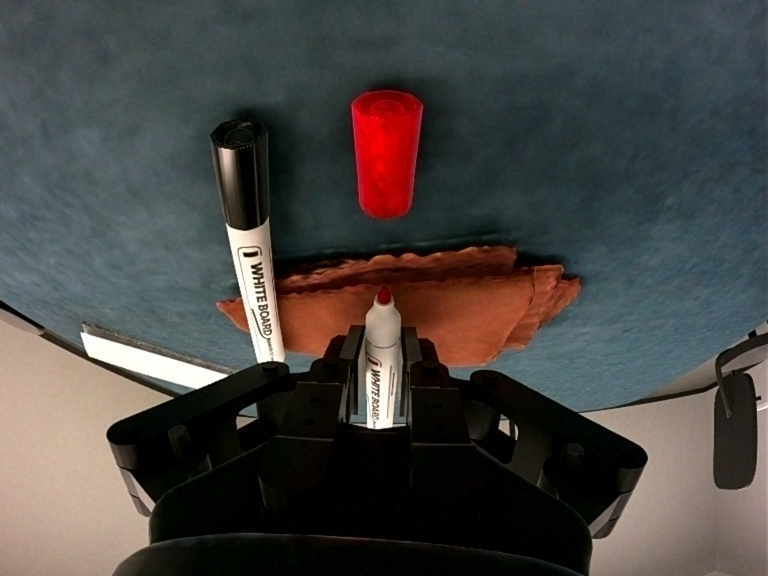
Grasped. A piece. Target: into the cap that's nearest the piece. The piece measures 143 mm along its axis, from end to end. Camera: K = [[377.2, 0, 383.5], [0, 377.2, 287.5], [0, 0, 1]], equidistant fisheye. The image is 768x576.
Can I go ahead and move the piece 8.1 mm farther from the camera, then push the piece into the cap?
No. Swing the piece's back end 5 degrees farther from the camera, pivoting on its leading end. Then make that move, and push it straight in.
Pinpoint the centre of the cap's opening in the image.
(385, 201)
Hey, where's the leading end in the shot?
(384, 287)
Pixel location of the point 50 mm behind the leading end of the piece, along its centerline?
(381, 364)
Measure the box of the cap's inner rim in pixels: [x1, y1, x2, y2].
[362, 188, 408, 217]
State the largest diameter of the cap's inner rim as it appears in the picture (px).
46 px
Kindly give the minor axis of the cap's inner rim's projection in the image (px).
29 px
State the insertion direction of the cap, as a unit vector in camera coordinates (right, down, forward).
[0.01, -0.61, -0.79]
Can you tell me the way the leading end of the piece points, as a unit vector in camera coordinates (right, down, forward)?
[0.02, -0.67, -0.74]
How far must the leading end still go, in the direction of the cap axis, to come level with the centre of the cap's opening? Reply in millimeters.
29.3 mm
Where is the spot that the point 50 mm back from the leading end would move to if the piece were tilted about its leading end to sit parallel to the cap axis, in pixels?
(383, 356)
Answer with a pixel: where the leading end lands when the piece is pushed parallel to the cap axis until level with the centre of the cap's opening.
(385, 221)
